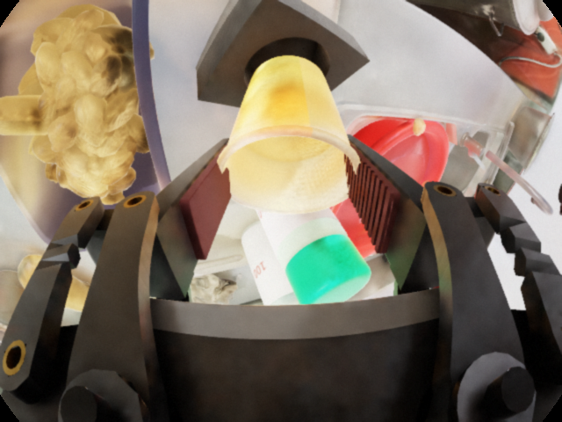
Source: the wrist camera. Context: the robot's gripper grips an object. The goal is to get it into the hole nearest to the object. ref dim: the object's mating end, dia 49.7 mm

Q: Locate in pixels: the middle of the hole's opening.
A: (288, 72)
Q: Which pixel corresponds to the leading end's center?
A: (288, 86)
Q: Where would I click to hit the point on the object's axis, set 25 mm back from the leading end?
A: (288, 111)
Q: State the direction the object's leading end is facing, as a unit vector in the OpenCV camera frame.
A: [0.02, -0.90, 0.44]
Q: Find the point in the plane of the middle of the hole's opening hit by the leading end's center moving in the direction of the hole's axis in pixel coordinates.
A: (284, 75)
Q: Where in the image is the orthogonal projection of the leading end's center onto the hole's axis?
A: (292, 83)
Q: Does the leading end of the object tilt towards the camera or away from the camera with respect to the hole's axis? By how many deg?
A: 17° away
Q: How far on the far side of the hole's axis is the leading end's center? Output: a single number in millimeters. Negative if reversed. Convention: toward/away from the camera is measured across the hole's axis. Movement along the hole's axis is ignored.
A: 2
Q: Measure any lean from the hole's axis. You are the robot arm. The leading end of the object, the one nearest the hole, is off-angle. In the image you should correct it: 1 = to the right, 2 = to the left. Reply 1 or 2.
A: 2
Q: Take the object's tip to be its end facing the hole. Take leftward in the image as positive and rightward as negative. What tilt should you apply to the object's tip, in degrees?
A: 10°
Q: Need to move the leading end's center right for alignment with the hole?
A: yes
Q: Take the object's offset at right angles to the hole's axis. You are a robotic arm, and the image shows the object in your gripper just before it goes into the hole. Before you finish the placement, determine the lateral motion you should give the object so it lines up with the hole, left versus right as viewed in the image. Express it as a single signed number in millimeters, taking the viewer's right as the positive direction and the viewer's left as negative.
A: +3 mm
